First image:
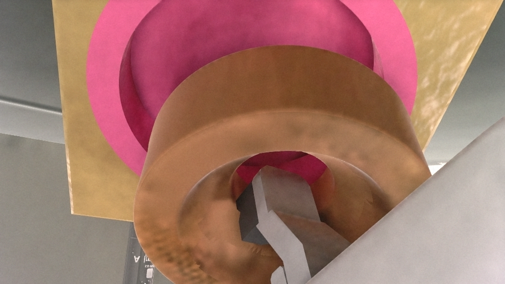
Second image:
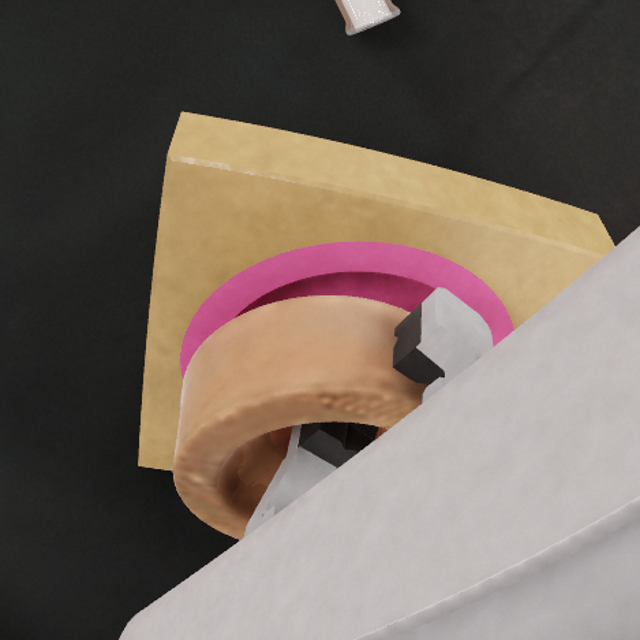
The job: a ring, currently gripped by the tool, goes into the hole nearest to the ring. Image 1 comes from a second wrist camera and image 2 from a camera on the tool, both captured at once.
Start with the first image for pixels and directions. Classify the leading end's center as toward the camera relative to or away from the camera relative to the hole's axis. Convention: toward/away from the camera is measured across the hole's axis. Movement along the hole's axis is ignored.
away
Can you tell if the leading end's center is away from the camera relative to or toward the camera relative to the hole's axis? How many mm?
away, 9.7 mm
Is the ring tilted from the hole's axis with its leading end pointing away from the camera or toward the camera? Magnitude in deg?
toward, 1.0°
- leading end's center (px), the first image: (280, 158)
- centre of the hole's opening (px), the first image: (251, 103)
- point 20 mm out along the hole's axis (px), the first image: (250, 141)
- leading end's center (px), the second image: (324, 397)
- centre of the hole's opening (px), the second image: (349, 375)
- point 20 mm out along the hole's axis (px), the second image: (353, 427)
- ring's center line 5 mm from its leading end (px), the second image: (324, 411)
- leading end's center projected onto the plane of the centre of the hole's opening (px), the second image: (322, 354)
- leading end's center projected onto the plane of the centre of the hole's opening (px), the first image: (279, 126)
